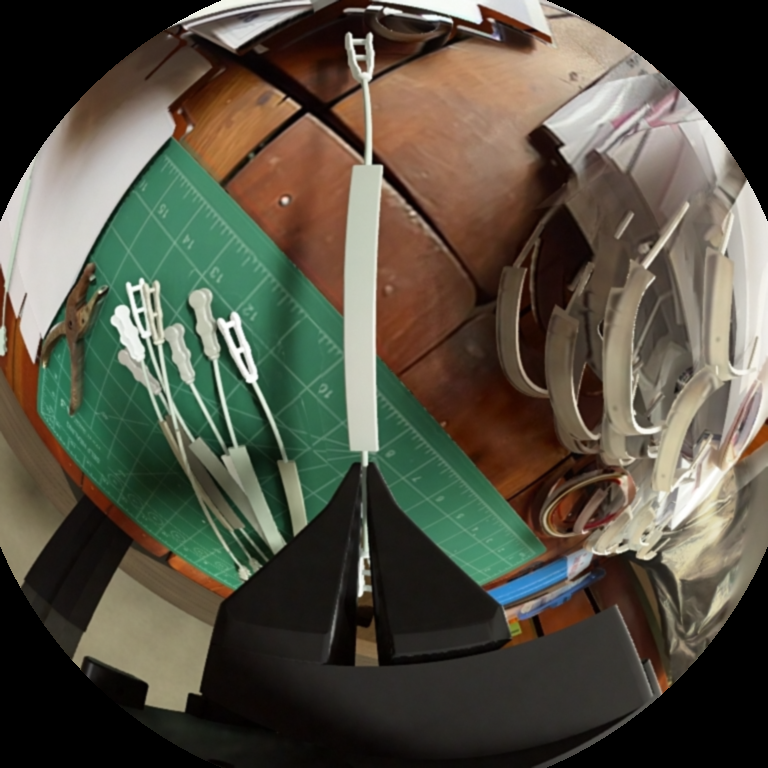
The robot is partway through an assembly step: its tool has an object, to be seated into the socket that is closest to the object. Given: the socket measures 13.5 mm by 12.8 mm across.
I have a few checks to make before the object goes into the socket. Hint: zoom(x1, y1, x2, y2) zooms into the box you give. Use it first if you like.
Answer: zoom(310, 540, 410, 640)
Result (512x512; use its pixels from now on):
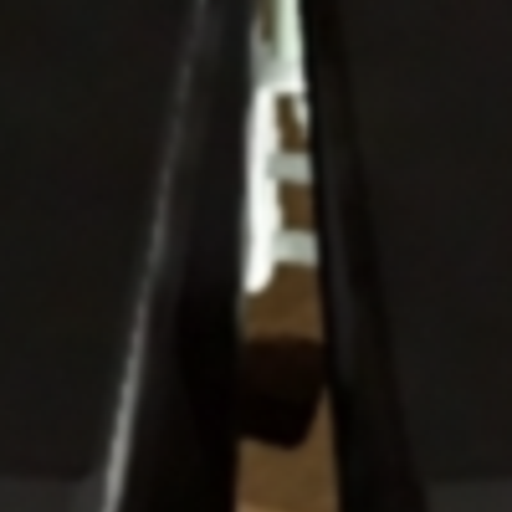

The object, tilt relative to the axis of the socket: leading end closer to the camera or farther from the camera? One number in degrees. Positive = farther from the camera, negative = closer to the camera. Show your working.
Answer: If it were straight, the object would be seen about 24° from end-on
It's seen about 36° from end-on
Its tail end leans 36 - 24 = 12° farther from the camera, so its leading end points closer to the camera
Answer: -12

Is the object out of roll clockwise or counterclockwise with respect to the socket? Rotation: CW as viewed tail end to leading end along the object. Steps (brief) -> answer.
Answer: Across its leading end, its midline runs from [251, 265] to [356, 278]
Matched to the socket, that would run from [253, 261] to [355, 283]
So it's rolled about 7° counterclockwise
Answer: Counterclockwise

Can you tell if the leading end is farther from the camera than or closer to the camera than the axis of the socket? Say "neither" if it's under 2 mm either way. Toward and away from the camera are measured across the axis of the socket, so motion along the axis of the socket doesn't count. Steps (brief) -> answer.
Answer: Leading end at [303, 272], socket at [262, 383]
Gap along the axis ≈ 16.9 mm
Pushed straight in, it lands at [311, 332]
Its miss has a component of 44.7 px farther from the camera
Scale that way ≈ 8.21 px/mm
Offset = 44.7 / 8.21 = 5.4 mm
Answer: Farther

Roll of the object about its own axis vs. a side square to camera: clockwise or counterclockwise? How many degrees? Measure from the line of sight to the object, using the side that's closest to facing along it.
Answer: 16° clockwise

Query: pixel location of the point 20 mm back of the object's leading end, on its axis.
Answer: [290, 147]

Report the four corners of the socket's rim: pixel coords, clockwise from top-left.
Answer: [223, 315], [340, 346], [302, 453], [181, 419]

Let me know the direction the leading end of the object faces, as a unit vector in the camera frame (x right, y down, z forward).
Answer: [0.03, 0.98, 0.22]

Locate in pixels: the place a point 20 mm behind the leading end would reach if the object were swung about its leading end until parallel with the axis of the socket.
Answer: [292, 184]

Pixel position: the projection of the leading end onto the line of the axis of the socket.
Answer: [249, 328]
